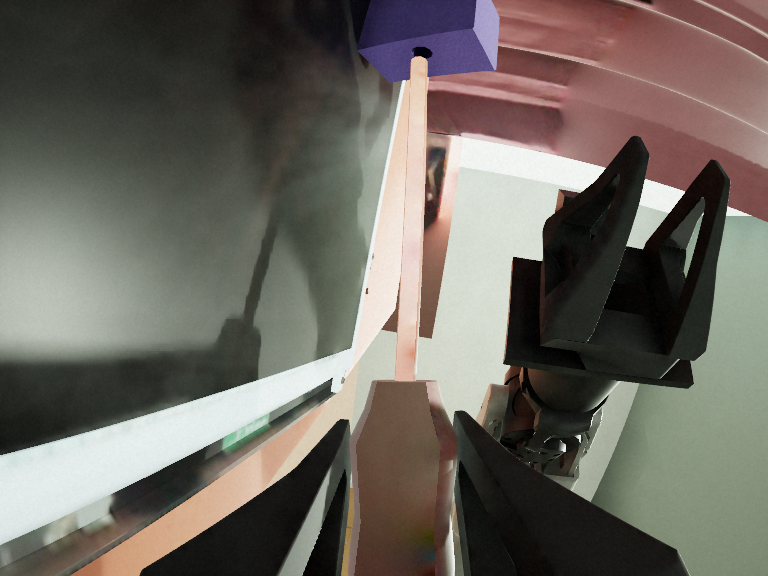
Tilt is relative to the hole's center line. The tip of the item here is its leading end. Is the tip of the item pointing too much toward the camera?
No
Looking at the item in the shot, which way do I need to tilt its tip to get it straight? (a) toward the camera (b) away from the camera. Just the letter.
a
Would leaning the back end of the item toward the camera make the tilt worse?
Yes
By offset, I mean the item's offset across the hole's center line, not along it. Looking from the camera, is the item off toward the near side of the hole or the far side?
Near side
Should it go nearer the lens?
No
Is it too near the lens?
Yes
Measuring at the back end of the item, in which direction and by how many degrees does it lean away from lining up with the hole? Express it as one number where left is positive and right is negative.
-8°
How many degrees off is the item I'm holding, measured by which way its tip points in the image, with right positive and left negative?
-8°
